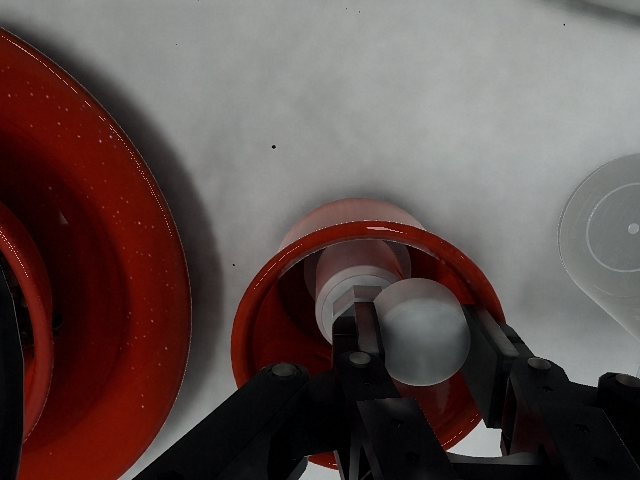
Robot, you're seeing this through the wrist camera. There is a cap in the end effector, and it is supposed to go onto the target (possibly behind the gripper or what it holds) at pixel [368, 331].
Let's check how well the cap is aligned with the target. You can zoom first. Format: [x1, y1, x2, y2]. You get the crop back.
[230, 200, 510, 480]
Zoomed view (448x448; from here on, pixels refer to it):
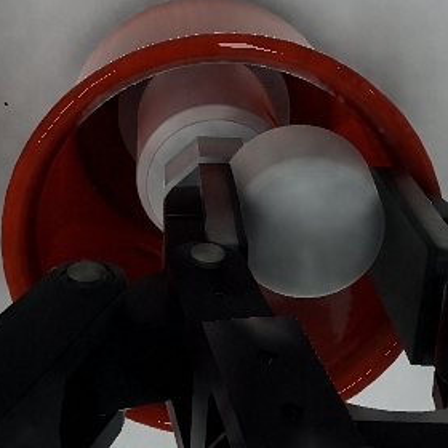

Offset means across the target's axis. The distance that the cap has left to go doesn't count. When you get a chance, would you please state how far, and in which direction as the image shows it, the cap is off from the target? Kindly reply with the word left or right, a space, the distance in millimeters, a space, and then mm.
right 15.9 mm

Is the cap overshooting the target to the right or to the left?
right
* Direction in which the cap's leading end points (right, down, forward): [0.02, -0.28, 0.96]

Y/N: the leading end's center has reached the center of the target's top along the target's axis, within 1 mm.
No
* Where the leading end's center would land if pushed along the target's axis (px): [290, 184]
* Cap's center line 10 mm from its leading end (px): [304, 219]

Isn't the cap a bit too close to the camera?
Yes
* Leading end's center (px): [295, 197]
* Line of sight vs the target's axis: 26°
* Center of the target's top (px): [221, 210]
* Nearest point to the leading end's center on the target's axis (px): [223, 224]
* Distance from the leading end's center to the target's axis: 16.0 mm
